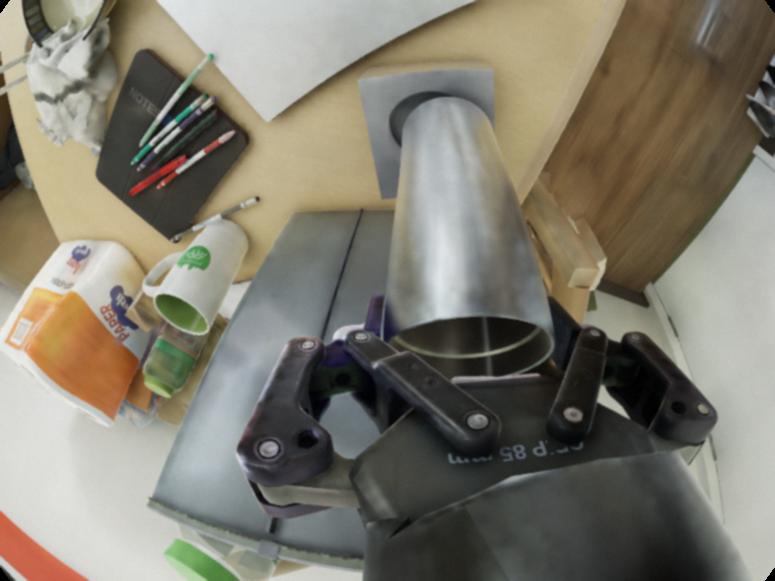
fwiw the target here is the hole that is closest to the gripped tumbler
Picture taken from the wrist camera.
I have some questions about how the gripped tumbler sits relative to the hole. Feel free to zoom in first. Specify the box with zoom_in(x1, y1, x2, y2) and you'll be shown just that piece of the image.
zoom_in(220, 40, 640, 460)
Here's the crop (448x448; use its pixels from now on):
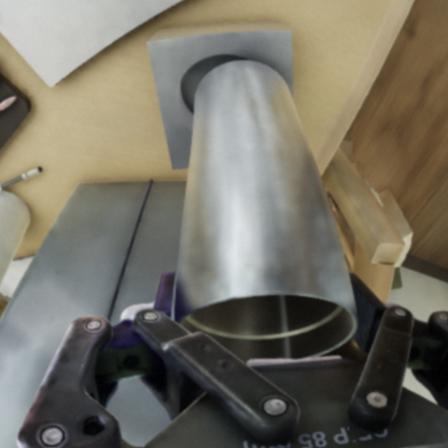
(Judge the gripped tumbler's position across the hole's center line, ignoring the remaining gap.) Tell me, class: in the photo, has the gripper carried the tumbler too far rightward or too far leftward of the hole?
It has carried it too far rightward.
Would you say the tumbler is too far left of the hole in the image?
No
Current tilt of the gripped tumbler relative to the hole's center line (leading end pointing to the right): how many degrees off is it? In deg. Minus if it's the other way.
-1
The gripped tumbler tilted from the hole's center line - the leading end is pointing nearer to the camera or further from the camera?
nearer
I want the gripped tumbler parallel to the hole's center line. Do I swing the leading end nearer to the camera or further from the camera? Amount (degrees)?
further, 9 degrees
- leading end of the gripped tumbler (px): (242, 102)
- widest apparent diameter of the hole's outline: 100 px
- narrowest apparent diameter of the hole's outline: 90 px
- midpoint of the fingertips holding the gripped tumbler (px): (258, 280)
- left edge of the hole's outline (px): (176, 105)
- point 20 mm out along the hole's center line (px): (226, 110)
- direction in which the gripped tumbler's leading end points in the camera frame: [0.07, -0.84, 0.55]
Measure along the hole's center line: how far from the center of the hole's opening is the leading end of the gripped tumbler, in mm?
Can't tell exactly from this far: probably 0 to 26 mm. A closer look would settle it.
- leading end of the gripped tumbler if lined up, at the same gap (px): (226, 104)
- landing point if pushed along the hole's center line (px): (242, 99)
